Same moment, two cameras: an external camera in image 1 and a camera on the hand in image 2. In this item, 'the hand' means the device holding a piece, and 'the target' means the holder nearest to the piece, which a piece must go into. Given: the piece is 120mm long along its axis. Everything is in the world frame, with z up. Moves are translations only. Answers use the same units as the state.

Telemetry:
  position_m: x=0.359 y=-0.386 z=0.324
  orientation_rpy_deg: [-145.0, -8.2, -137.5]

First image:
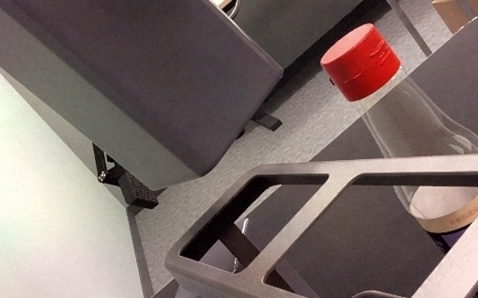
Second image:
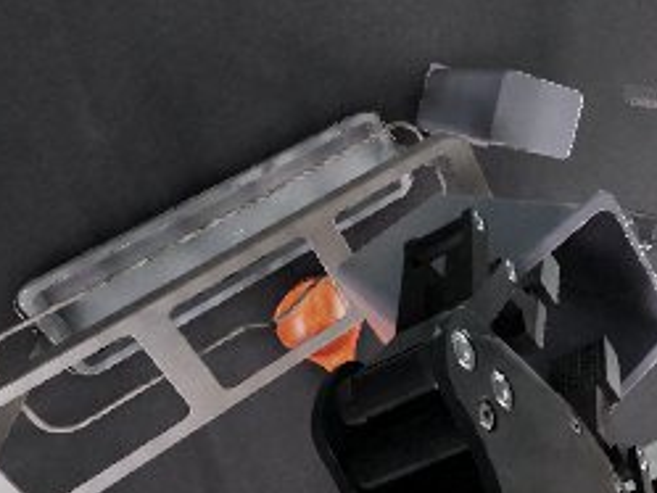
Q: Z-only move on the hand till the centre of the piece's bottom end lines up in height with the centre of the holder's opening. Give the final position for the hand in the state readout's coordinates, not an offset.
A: x=0.359 y=-0.386 z=0.291
